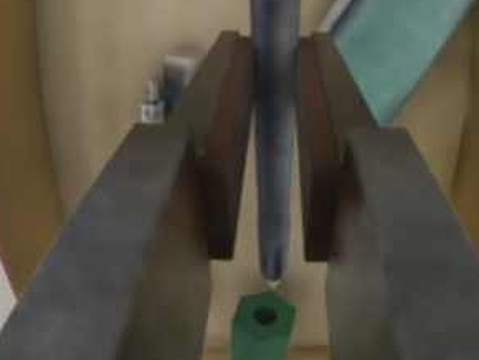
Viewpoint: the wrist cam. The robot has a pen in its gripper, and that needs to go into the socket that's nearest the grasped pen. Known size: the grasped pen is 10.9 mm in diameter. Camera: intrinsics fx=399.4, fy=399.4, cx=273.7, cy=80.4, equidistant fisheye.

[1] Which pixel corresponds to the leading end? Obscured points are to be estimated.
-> (273, 288)

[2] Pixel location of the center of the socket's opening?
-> (264, 315)

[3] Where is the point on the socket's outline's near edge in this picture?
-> (263, 324)

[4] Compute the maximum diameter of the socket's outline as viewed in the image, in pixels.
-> 23

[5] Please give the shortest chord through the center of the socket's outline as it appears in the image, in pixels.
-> 19

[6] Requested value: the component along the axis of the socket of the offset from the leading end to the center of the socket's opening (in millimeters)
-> 30

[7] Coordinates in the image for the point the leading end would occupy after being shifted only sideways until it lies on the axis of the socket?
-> (269, 281)

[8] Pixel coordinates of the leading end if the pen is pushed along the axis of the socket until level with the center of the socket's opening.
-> (268, 321)

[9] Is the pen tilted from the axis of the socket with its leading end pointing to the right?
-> yes

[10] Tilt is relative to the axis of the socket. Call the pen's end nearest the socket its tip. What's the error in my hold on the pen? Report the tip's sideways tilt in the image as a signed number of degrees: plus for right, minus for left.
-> 3.0°

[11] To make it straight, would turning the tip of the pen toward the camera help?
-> Yes

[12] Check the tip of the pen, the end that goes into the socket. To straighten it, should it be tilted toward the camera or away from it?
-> Toward the camera

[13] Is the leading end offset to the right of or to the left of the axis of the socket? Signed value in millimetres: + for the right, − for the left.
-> 2

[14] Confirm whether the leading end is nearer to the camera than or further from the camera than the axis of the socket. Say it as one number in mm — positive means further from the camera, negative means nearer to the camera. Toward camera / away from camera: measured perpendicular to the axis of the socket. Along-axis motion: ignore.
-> -3

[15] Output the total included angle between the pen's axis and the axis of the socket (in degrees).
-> 15.2
